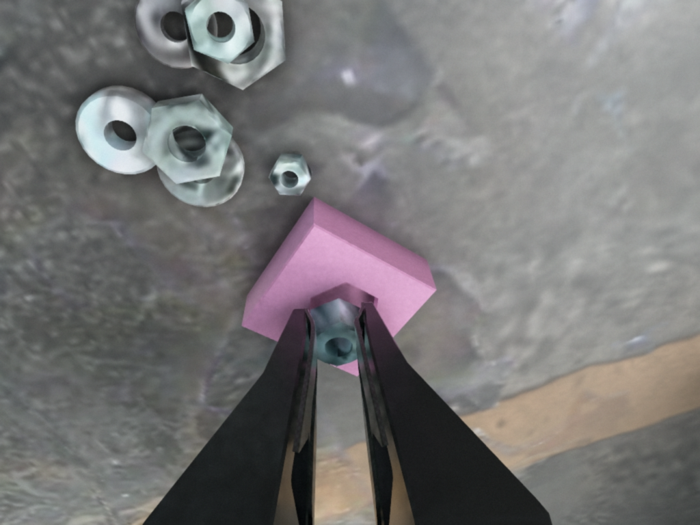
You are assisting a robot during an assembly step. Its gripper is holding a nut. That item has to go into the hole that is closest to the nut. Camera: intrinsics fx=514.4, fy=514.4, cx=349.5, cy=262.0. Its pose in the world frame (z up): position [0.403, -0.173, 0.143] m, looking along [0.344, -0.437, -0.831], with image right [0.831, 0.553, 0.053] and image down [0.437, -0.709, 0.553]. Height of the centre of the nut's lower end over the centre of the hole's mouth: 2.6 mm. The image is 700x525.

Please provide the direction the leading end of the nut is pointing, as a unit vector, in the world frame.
[-0.05, 0.07, -1.00]
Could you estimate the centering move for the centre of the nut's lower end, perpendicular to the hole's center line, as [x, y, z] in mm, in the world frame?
[1.6, 1.0, 0.0]
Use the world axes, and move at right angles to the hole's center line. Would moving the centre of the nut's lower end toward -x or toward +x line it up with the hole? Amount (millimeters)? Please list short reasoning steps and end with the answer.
Move to the right ≈ 1.9 mm, along [0.81, 0.58, 0.00]
Move further from the camera ≈ 0.1 mm, along [0.58, -0.81, 0.00]
x: 1.9 × 0.81 + 0.1 × 0.58 = 1.6 mm
Answer: 1.6 mm +x
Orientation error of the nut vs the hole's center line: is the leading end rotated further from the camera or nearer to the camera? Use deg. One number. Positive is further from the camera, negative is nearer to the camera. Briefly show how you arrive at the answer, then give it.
Leading end at (337, 319)
10 mm back along its center line: (338, 344)
If it were straight, that would be at (338, 342)
The difference has a component of 2.3 px further from the camera
At about 2.65 px/mm, that's 2.3 / 2.65 = 0.9 mm
Its tail end leans asin(0.9 / 10) = 5° that way, so its leading end points nearer to the camera
Answer: -5
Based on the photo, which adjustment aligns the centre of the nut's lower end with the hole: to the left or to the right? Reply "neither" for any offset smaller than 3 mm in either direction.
neither
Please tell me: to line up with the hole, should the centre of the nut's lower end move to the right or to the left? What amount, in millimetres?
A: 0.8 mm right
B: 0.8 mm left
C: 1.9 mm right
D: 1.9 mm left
C
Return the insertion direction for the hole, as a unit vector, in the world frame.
[0.00, 0.00, -1.00]
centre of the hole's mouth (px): (343, 313)
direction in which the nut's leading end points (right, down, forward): [-0.06, -0.62, 0.78]
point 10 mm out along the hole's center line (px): (344, 335)
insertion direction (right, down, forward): [-0.05, -0.55, 0.83]
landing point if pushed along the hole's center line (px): (336, 313)
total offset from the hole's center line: 1.9 mm
